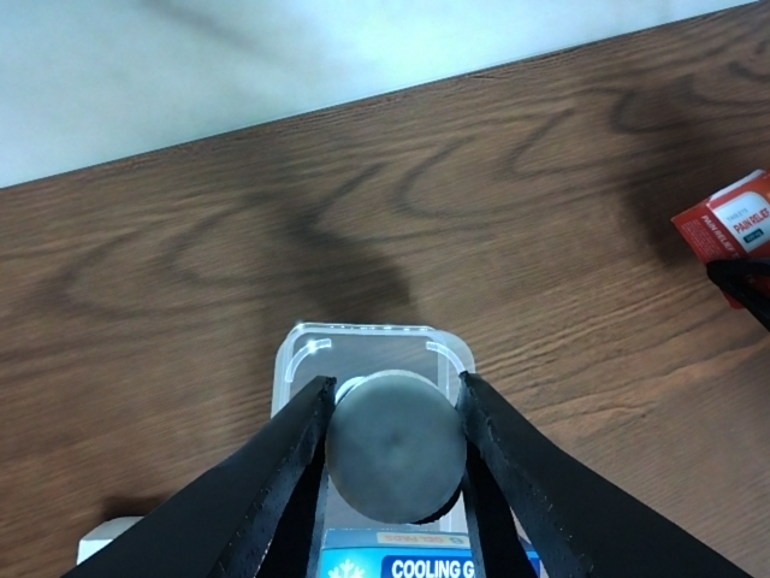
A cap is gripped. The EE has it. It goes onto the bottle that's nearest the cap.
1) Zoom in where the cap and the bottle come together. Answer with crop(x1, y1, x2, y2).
crop(240, 258, 560, 578)
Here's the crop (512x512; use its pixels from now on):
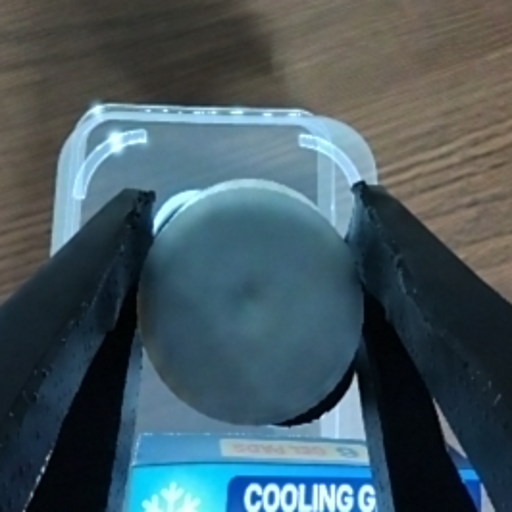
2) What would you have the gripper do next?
Tilt the cap's rear end 8 degrees right, pivoting on its leading end. Move the cap 7.2 mm right and 11.9 mm down in the image. Then guide it straight on.
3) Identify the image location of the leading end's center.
(249, 279)
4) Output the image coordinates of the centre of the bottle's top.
(287, 346)
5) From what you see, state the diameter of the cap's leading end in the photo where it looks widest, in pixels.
206 px
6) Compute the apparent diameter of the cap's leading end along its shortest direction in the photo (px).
196 px
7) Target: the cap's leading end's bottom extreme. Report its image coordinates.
(250, 385)
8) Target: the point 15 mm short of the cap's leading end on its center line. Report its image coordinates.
(249, 305)
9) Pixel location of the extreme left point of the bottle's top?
(210, 349)
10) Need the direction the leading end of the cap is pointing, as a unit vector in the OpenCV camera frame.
[0.03, 0.15, 0.99]
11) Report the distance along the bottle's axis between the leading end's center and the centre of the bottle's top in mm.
7.0 mm
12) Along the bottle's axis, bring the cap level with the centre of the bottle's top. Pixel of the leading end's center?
(244, 271)
